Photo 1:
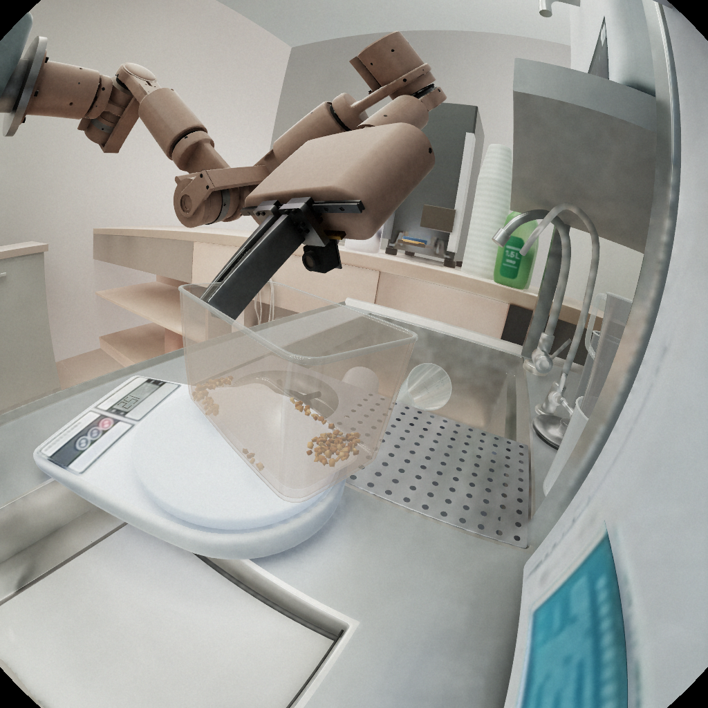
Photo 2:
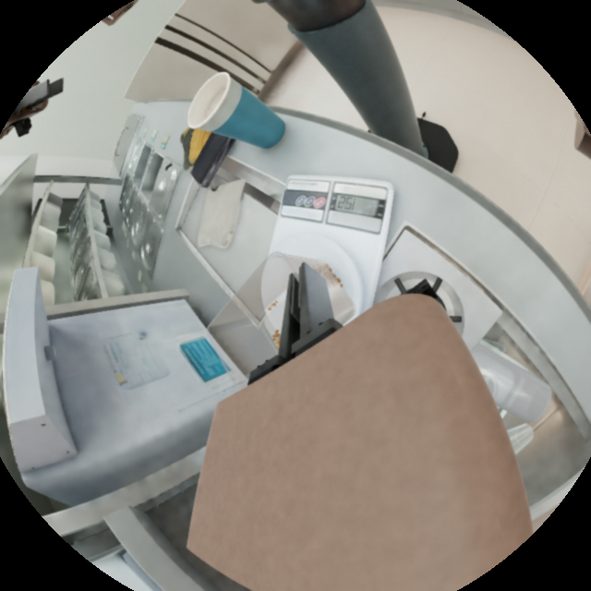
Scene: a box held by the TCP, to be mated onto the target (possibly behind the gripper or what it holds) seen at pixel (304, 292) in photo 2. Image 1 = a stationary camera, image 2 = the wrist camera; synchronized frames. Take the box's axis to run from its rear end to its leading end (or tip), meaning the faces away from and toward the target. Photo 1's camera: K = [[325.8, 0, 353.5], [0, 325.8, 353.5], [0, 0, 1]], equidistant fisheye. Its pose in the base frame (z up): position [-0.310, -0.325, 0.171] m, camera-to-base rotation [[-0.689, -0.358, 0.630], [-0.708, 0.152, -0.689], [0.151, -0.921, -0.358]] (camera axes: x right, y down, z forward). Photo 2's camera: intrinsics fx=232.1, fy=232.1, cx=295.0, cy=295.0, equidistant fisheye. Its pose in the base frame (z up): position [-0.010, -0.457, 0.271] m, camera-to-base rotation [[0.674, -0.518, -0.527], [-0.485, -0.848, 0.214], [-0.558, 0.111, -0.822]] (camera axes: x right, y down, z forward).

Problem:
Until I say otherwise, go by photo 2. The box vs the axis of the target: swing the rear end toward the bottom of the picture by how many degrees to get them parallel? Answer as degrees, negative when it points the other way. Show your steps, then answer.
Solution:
Leading end at (301, 315)
50 mm back along its center line: (274, 324)
If it were straight, that would be at (274, 324)
The difference has a component of 0.7 px toward the bottom of the picture
At about 1.0 px/mm, that's 0.7 / 1.0 = 0.7 mm
Its rear end leans asin(0.7 / 50) = 1° that way, so its leading end points toward the top of the picture
Answer: -1
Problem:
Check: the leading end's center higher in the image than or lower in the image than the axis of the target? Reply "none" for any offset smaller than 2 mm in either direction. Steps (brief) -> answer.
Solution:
Leading end at (301, 315), target at (304, 292)
Gap along the axis ≈ 10.2 mm
Pushed straight on, it lands at (305, 313)
Its miss has a component of 20.5 px toward the bottom of the picture
Scale that way ≈ 0.83 px/mm
Offset = 20.5 / 0.83 = 24.7 mm
Answer: lower
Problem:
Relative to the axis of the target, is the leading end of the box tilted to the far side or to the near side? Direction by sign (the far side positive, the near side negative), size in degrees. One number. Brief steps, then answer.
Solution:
If it were straight, the box would be seen about 35° from end-on
It's seen about 34° from end-on
Its rear end leans 35 - 34 = 1° to the near side, so its leading end points to the far side
Answer: 1
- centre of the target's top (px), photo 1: (233, 436)
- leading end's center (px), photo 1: (271, 425)
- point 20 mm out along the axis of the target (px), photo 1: (232, 411)
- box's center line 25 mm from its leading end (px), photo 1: (273, 392)
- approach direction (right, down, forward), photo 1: [-0.15, 0.92, 0.36]
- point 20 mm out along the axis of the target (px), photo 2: (294, 294)
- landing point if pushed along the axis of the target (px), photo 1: (271, 437)
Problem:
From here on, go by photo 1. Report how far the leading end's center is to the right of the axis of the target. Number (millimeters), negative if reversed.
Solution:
25.4
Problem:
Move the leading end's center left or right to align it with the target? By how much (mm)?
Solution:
left, 25.4 mm
